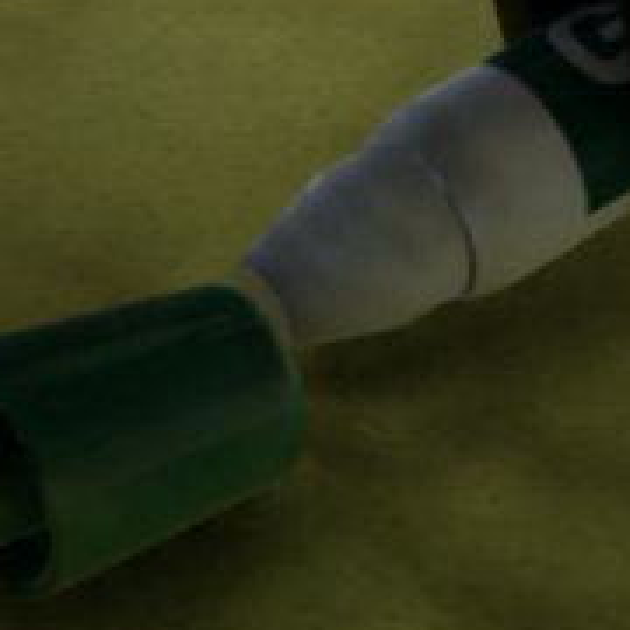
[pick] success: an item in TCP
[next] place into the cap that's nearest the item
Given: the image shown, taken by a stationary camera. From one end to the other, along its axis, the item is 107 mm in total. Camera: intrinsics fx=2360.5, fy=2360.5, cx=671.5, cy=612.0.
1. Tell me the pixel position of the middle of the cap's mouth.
(247, 381)

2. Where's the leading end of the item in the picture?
(262, 308)

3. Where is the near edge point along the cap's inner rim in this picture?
(292, 367)

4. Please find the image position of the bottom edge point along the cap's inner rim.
(281, 470)

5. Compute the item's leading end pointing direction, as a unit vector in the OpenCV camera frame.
[-0.74, 0.52, -0.43]

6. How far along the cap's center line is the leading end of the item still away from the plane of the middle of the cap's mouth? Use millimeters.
8.7 mm

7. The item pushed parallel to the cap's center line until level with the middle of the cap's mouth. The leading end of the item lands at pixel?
(173, 338)

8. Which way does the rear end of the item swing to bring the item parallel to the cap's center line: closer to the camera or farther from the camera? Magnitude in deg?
8 deg farther

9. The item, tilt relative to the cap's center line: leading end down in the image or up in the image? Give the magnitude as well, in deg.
10 deg down

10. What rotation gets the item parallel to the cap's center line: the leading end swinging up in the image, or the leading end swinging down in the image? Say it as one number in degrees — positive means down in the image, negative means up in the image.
-10

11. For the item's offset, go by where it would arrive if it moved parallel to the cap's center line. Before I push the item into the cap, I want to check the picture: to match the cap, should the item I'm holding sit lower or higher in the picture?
lower

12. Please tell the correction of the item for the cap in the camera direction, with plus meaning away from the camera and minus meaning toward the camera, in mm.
-9.0 mm

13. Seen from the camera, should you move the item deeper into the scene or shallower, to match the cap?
Shallower
